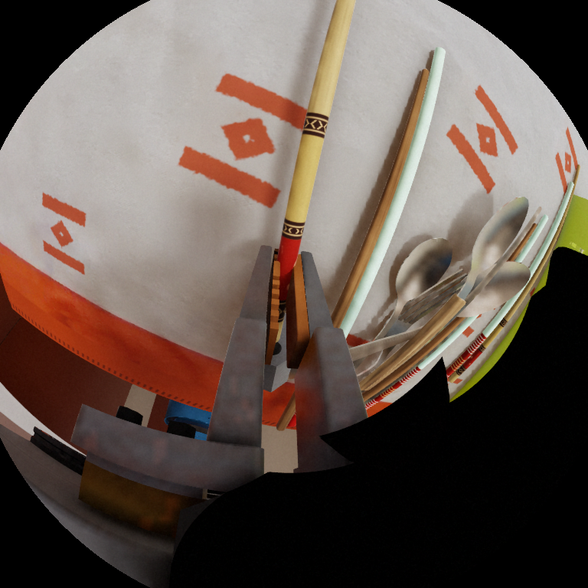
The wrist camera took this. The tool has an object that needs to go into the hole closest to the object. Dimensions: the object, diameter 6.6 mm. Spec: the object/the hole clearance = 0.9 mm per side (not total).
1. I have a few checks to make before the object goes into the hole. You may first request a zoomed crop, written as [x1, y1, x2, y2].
[210, 290, 310, 390]
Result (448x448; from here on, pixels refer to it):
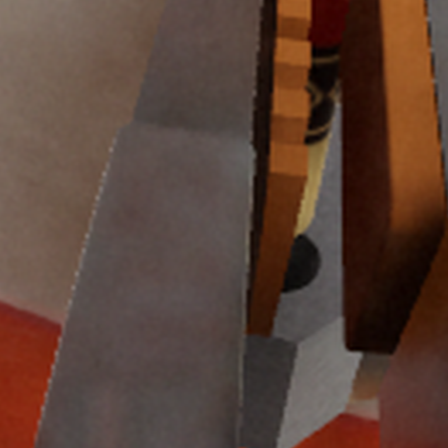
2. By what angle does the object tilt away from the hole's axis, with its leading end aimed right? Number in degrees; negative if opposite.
-1
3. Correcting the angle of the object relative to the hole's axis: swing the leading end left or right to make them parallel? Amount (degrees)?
Right, 1°
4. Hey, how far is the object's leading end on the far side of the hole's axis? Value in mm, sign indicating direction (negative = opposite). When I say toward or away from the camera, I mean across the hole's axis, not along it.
3
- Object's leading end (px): x=276, y=217
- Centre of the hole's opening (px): x=276, y=257
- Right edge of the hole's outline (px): x=320, y=265
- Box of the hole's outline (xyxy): [232, 224, 320, 292]
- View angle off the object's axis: 44°
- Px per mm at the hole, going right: 10.5
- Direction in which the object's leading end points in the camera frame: [-0.19, 0.81, 0.56]
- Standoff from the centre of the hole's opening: 2 mm
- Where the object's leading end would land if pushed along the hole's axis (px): x=273, y=234
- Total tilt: 1°
